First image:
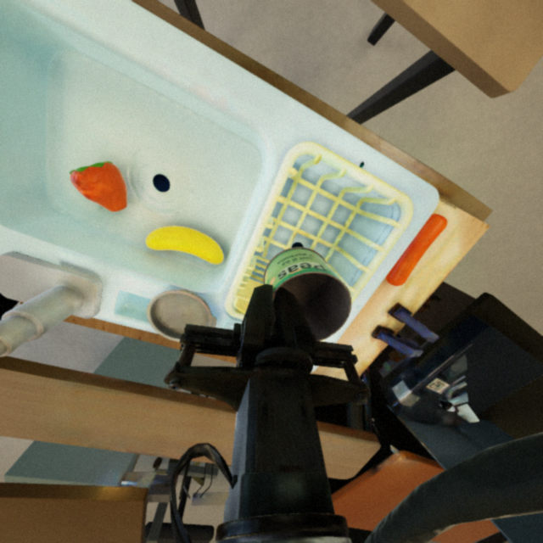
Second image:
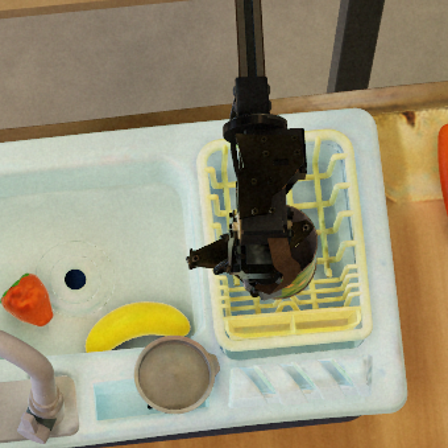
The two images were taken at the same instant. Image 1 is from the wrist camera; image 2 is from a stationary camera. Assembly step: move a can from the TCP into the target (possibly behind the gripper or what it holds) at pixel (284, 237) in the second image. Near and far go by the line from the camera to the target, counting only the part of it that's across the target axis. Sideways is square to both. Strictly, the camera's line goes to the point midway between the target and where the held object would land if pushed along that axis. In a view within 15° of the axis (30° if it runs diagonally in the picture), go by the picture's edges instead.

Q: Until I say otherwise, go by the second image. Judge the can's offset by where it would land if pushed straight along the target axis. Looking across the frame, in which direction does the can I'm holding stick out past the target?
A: To the left.
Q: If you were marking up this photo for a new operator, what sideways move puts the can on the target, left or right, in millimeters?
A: Right, 4 mm
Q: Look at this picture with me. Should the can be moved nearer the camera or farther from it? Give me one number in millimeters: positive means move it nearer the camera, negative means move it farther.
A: -21 mm
